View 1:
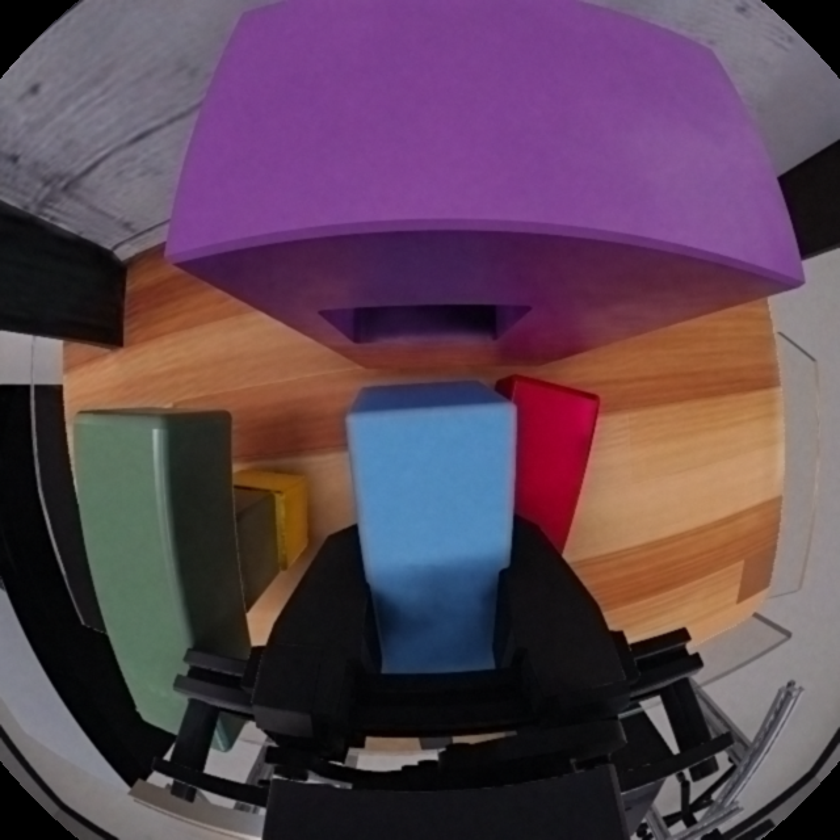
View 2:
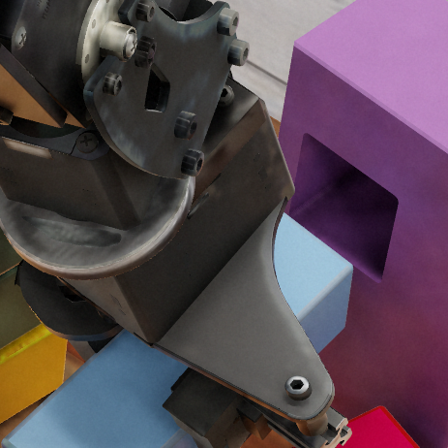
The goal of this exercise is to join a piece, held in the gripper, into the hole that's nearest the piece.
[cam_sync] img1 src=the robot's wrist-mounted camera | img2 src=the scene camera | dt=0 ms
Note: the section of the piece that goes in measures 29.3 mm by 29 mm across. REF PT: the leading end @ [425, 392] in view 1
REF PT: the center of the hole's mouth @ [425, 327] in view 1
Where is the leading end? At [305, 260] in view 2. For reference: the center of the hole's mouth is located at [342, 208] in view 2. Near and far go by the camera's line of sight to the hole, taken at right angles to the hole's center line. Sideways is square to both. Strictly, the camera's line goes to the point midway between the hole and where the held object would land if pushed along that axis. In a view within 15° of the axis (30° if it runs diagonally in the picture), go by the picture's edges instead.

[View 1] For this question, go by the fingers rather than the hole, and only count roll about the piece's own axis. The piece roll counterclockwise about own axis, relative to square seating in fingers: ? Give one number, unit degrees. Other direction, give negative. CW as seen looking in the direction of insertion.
-5
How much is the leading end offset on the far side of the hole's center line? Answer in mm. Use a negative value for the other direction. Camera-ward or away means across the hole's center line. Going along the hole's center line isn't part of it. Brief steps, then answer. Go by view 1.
View 1: leading end at [425, 392], hole at [425, 327]
View 2: leading end at [305, 260], hole at [342, 208]
Let g be the gap along the axis, d the offset away from view 1's camera, and s the offset to the right in view 1
s ≈ -0.2 mm
In view 1 it looks 12.9 mm out along the axis: 0.98 g + 0.2 d = 12.9
In view 2 it looks 5.0 mm across the axis (down is positive): 0.48 d + 0.88 s = 5.0
Solving: g = 11.0 mm, d = 10.8 mm
So: 10.8
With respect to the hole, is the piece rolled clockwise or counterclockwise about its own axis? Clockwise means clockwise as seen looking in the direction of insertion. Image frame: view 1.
clockwise
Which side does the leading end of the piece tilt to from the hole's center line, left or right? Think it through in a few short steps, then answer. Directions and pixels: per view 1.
Leading end at [425, 392]
50 mm back along its center line: [434, 592]
If it were straight, that would be at [429, 616]
The difference has a component of 6.1 px right
At about 4.21 px/mm, that's 6.1 / 4.21 = 1.4 mm
Its tail end leans asin(1.4 / 50) = 2° that way, so its leading end points left
So: left
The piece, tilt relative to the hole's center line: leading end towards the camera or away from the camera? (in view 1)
towards
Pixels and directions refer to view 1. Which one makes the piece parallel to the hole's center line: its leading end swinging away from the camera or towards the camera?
away
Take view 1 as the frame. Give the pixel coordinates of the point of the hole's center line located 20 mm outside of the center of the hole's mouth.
[427, 443]
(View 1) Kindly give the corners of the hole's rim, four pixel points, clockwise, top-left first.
[313, 310], [535, 305], [495, 340], [354, 343]
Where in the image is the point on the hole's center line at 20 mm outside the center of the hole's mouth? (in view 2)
[287, 248]
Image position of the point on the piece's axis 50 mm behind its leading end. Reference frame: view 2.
[165, 396]
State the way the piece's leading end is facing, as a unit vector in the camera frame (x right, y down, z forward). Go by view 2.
[0.64, -0.61, 0.46]
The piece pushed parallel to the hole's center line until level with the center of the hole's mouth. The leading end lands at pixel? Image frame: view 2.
[335, 238]
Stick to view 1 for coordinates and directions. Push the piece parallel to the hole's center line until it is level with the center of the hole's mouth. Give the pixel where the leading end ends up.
[423, 338]
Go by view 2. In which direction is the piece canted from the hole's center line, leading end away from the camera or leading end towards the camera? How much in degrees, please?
towards, 9 degrees
